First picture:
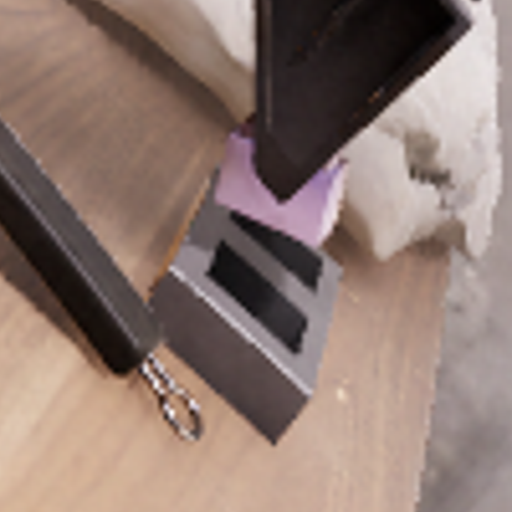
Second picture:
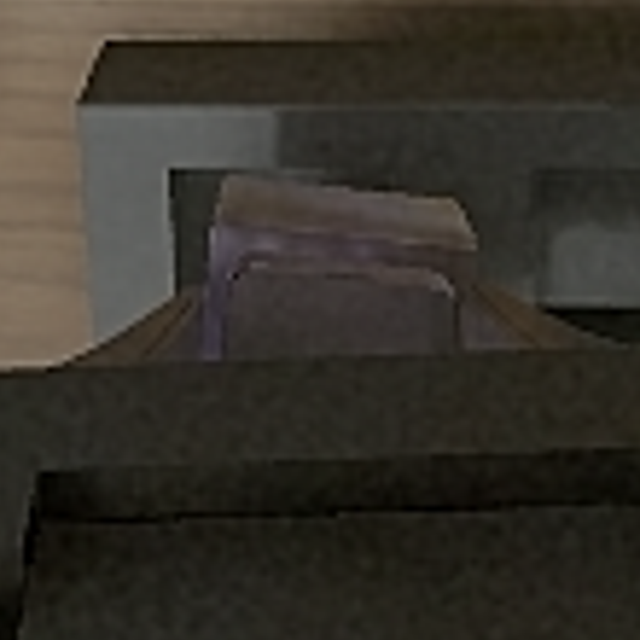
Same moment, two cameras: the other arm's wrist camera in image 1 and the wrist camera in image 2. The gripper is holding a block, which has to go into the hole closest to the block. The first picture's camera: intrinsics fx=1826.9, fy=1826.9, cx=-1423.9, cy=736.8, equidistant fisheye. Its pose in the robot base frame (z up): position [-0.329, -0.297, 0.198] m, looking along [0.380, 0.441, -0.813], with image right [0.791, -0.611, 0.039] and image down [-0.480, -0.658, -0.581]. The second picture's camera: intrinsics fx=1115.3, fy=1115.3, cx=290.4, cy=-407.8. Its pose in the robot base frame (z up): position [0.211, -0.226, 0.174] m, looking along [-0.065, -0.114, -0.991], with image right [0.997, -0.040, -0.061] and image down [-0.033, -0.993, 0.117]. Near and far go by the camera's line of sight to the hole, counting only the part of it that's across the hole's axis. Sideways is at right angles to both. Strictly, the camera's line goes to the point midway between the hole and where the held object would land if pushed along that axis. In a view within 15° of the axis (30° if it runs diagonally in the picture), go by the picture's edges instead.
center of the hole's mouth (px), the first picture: (259, 296)
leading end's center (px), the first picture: (275, 213)
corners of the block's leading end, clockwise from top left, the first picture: (213, 201), (236, 181), (334, 226), (316, 248)
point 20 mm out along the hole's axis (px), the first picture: (297, 242)
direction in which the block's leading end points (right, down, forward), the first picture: [0.12, 0.79, 0.60]
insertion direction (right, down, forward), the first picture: [-0.04, 0.58, 0.81]
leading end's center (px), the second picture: (330, 317)
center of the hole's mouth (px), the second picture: (283, 271)
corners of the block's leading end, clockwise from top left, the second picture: (224, 174), (458, 199), (443, 469), (198, 440)
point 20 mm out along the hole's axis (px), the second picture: (273, 379)
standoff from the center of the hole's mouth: 20 mm
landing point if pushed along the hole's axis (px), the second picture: (334, 218)
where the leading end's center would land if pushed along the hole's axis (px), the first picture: (238, 267)
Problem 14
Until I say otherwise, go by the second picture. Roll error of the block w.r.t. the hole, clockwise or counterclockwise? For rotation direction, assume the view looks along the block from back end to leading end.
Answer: clockwise
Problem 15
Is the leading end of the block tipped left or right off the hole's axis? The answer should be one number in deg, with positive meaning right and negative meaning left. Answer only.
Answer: -1.4
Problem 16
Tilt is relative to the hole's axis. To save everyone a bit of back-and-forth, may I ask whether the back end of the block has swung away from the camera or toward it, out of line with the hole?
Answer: Toward
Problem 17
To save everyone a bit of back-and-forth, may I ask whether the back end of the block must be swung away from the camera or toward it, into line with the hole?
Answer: Away
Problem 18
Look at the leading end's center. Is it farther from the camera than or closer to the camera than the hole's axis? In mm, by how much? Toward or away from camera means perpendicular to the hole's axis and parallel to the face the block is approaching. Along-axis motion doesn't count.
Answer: closer, 9 mm
